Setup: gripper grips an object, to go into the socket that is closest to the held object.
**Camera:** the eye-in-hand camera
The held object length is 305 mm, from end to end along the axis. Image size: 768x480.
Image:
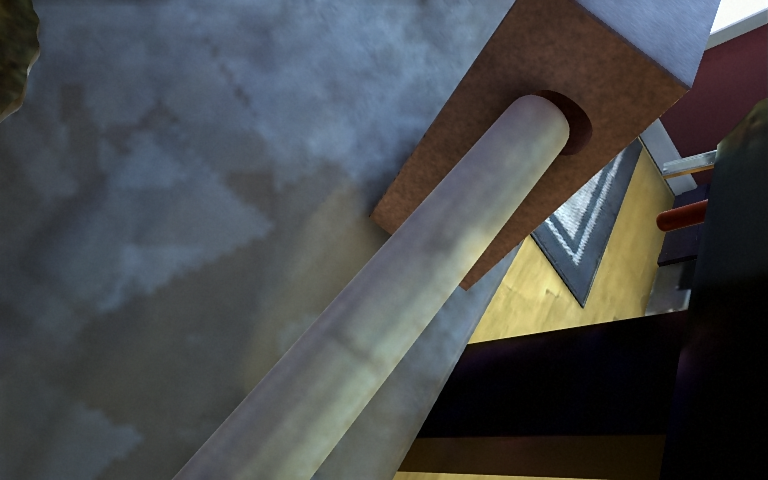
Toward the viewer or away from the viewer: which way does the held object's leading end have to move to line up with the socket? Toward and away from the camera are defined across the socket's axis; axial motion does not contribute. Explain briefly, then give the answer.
Leading end at [546, 113], socket at [554, 123]
Gap along the axis ≈ 1.4 mm
Pushed straight in, it lands at [549, 109]
Its miss has a component of 9.7 px toward the viewer
Scale that way ≈ 5.1 px/mm
Offset = 9.7 / 5.1 = 1.9 mm
=> away
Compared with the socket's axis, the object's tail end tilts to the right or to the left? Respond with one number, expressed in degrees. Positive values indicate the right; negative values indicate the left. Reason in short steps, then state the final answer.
Leading end at [546, 113]
50 mm back along its center line: [372, 326]
If it were straight, that would be at [417, 324]
The difference has a component of 40.0 px to the left
At about 8.18 px/mm, that's 40.0 / 8.18 = 4.9 mm
Its tail end leans asin(4.9 / 50) = 6° that way, so its leading end points to the right
=> -6
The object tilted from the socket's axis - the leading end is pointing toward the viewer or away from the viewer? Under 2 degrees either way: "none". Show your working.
If it were straight, the object would be seen about 34° from end-on
It's seen about 42° from end-on
Its tail end leans 42 - 34 = 8° away from the viewer, so its leading end points toward the viewer
=> toward
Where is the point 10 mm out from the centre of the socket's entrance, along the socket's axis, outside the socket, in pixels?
[536, 155]
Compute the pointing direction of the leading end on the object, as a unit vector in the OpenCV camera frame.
[0.58, -0.64, 0.51]
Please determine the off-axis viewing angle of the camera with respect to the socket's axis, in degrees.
34 degrees
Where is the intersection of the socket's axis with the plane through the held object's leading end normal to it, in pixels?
[552, 127]
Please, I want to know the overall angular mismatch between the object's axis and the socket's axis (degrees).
9 degrees
